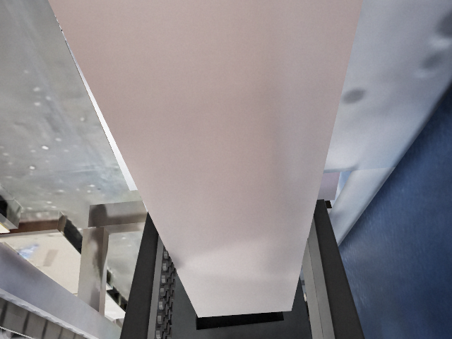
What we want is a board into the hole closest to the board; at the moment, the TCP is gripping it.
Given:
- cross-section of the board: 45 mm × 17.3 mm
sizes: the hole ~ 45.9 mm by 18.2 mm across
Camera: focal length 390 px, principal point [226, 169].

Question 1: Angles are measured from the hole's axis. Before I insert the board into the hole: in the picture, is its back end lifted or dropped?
Lifted
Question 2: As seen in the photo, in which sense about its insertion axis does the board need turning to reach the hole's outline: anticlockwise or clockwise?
anticlockwise
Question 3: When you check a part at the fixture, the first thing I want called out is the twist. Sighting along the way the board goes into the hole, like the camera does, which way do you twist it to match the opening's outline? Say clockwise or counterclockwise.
counterclockwise
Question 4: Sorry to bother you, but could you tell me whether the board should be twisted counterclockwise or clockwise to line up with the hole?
Counterclockwise
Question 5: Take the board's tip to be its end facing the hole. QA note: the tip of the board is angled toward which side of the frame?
Right
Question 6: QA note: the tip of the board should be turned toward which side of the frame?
Left
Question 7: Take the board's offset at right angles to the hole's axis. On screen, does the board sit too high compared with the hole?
Yes
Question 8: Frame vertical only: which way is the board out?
Toward the top
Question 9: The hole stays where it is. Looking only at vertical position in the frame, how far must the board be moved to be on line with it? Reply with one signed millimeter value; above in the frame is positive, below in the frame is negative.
-1.6 mm
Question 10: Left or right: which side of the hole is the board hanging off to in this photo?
right
